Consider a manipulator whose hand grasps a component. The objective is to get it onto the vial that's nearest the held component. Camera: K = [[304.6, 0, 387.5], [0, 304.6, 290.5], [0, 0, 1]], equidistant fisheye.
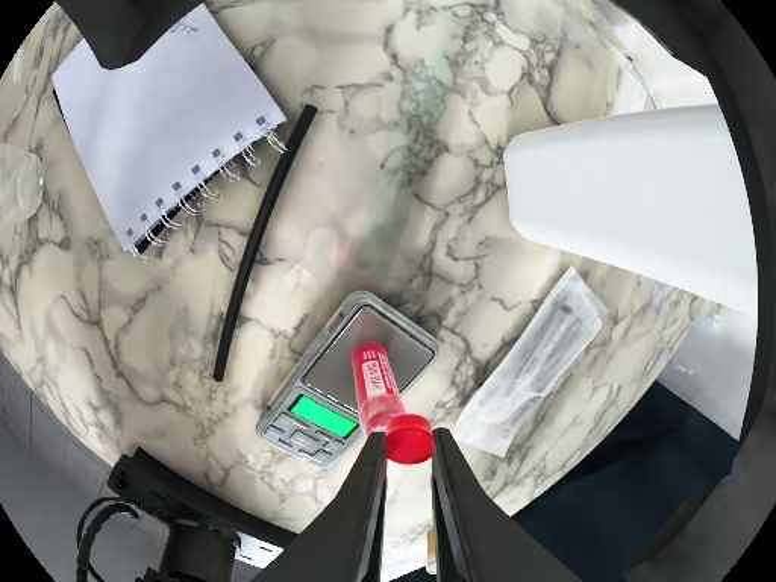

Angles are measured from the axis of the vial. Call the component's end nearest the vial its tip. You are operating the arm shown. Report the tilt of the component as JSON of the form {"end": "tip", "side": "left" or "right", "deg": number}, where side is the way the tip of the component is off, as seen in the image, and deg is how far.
{"end": "tip", "side": "right", "deg": 12.1}
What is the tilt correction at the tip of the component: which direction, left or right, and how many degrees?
Left, 12.1°
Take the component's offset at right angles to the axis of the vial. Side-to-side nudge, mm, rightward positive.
-7.9 mm
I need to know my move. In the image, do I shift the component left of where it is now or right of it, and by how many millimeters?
Left of it, 7.9 mm
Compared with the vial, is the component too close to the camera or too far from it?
Too close
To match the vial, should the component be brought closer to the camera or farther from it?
Farther
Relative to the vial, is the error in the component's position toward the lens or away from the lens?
Toward the lens
